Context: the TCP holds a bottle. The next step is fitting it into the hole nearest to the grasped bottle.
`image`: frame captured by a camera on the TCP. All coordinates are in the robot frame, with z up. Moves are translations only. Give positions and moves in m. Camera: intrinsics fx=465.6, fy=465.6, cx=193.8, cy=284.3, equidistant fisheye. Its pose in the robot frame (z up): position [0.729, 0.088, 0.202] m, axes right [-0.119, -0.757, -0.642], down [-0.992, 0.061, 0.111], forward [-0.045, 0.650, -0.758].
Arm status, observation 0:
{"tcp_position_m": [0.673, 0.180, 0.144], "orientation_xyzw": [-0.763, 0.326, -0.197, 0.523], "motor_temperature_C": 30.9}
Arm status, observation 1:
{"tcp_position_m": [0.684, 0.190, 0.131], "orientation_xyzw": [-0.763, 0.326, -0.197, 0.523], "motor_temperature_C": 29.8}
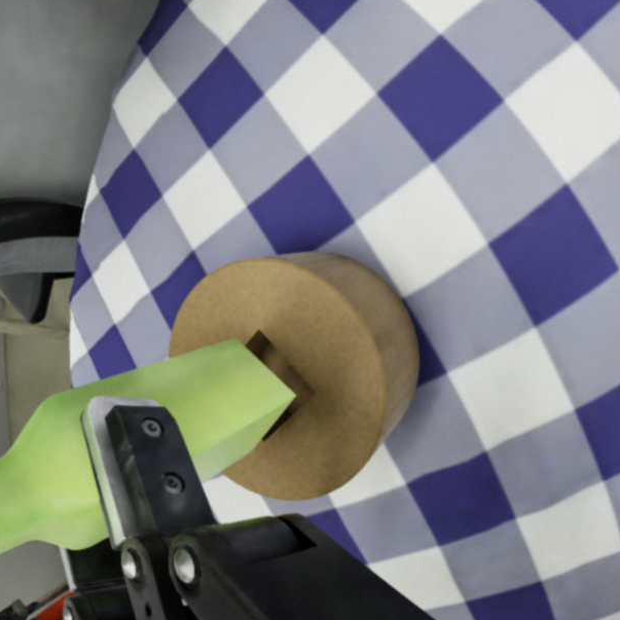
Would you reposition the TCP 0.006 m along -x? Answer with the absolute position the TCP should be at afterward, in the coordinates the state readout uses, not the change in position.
[0.678, 0.190, 0.131]
